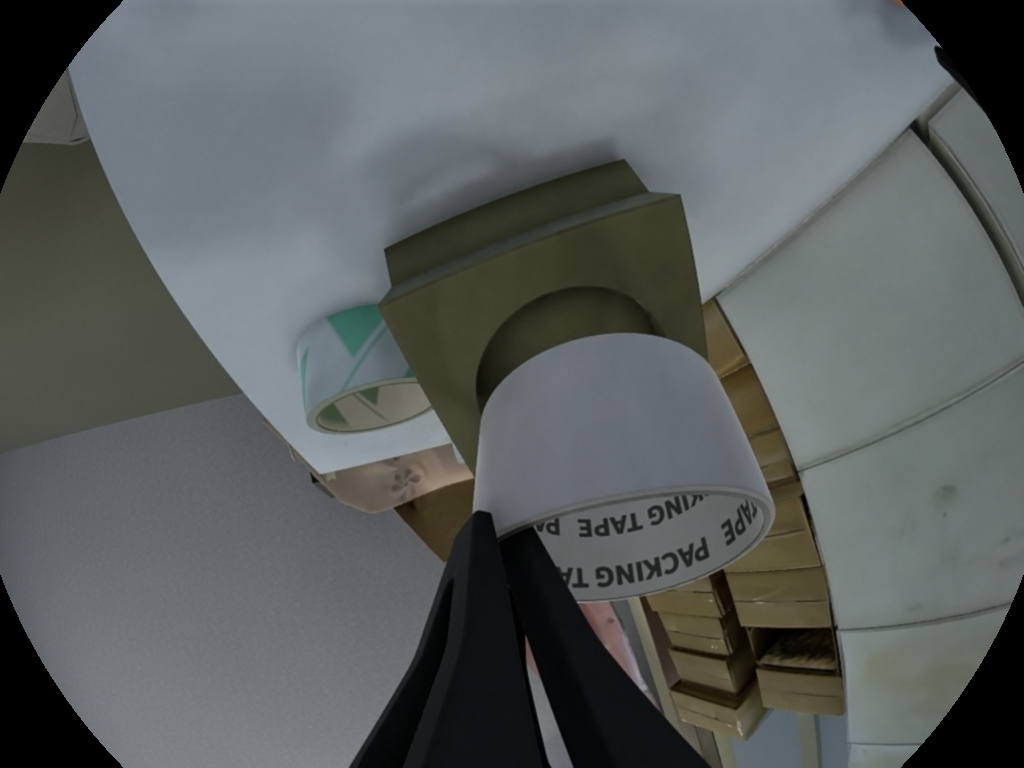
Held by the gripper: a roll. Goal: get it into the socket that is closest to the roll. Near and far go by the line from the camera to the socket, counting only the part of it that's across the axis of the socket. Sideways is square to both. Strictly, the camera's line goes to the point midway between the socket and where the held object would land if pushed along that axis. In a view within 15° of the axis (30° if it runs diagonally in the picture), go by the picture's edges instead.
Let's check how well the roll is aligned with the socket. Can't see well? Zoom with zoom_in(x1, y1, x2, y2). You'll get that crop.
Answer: zoom_in(320, 180, 750, 610)
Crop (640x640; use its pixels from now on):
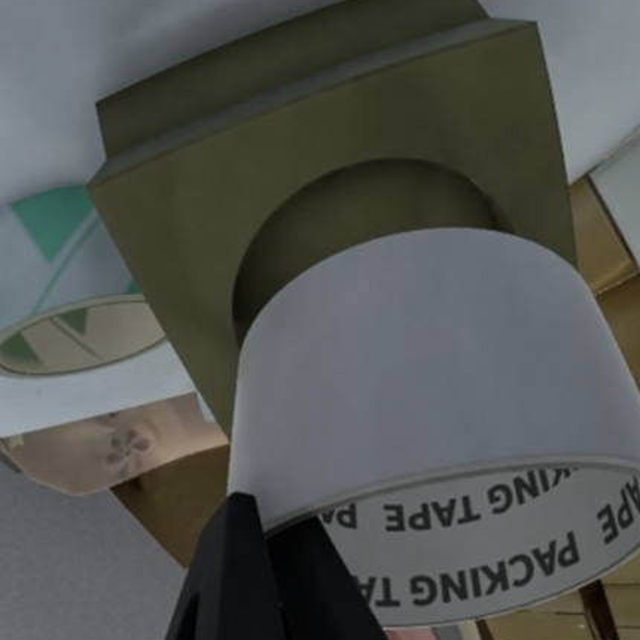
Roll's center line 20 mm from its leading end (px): (437, 453)
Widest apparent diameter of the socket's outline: 301 px
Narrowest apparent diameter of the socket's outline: 255 px

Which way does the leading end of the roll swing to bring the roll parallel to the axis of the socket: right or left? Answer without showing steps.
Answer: Left

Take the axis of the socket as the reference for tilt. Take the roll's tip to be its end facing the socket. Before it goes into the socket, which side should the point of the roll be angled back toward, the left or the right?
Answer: It should be angled back toward the left.
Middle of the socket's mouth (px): (385, 307)
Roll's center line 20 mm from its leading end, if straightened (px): (453, 436)
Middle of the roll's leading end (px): (424, 377)

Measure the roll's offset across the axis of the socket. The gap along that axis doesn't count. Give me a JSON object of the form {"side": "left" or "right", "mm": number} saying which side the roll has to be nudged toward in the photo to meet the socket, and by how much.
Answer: {"side": "left", "mm": 0.7}
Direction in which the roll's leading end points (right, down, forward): [0.02, -0.69, 0.73]
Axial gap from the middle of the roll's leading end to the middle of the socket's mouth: 33.6 mm

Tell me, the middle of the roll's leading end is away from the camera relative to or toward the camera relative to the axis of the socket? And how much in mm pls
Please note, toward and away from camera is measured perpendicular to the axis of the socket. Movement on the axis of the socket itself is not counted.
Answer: 0.5 mm toward

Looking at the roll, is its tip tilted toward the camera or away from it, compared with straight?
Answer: toward

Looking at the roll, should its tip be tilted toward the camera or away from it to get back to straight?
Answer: away
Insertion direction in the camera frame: [-0.10, -0.48, 0.87]
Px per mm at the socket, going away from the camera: 3.0
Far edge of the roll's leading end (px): (469, 458)
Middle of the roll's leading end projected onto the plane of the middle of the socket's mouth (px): (387, 305)
